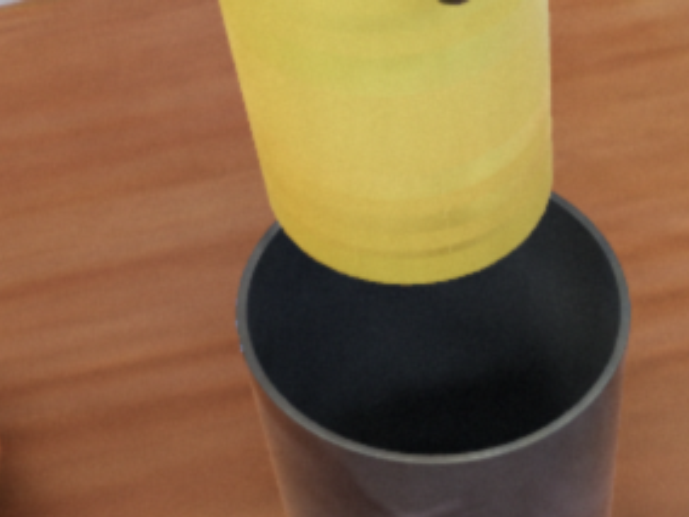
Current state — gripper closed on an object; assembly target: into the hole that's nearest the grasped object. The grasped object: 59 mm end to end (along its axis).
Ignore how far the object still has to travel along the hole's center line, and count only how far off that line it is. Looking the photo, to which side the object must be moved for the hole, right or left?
Right

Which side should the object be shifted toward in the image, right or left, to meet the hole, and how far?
Right, 1.6 mm

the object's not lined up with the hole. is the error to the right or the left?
to the left

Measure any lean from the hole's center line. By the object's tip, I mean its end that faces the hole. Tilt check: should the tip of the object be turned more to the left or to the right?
left

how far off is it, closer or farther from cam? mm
farther, 4.3 mm

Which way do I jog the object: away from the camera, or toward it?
toward

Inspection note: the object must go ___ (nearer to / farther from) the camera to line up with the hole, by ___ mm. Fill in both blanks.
Nearer to, 4.3 mm
